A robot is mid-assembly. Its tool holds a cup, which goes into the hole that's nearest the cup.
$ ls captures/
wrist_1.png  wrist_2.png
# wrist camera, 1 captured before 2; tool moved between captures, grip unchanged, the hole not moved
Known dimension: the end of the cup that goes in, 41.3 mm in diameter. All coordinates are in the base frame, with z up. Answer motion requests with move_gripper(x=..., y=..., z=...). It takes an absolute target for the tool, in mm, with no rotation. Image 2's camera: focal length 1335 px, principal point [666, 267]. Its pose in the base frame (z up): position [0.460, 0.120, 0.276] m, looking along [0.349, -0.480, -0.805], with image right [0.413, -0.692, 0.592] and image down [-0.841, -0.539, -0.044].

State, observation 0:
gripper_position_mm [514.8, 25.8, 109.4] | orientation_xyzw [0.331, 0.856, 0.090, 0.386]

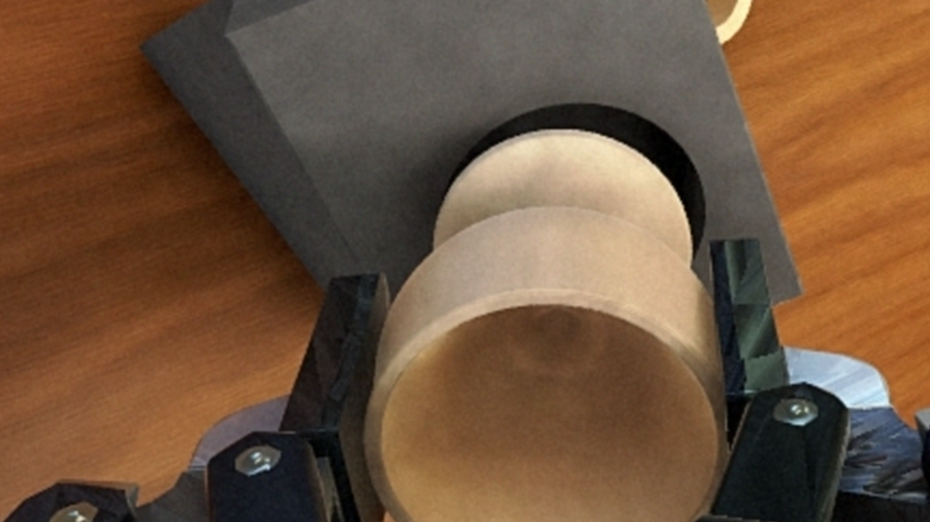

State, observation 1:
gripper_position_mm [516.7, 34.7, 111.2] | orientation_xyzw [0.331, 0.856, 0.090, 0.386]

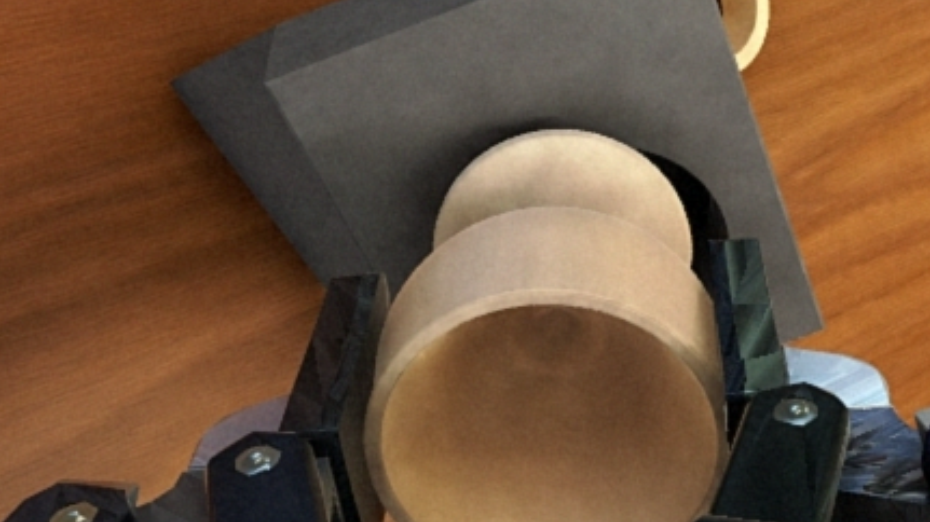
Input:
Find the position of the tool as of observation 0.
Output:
[514.8, 25.8, 109.4]
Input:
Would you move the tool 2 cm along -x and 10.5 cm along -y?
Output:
move_gripper(x=496.7, y=-70.3, z=111.2)
